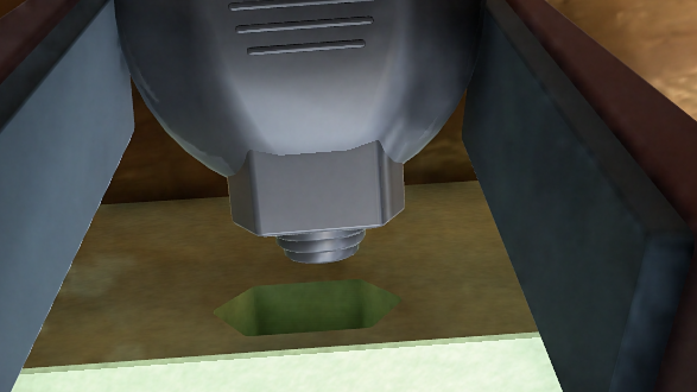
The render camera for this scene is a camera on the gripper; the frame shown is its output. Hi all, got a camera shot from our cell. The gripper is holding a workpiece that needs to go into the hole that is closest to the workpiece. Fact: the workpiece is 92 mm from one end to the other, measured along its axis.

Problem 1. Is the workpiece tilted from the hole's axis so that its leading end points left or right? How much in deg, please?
Right, 1°
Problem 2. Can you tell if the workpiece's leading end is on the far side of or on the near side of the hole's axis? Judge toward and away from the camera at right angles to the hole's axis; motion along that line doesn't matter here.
Near side
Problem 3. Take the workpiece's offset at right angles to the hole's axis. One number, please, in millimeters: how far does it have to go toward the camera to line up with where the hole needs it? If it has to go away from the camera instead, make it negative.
-5.6 mm
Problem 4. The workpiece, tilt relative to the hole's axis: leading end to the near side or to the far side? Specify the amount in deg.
Far side, 1°
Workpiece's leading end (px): (321, 252)
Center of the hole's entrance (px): (307, 305)
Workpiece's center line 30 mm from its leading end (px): (303, 18)
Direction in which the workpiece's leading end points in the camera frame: [0.07, 0.96, 0.26]
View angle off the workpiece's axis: 72°
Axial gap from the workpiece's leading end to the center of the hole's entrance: 9.2 mm
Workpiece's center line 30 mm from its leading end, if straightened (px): (307, 18)
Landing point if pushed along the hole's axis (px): (325, 318)
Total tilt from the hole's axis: 1°
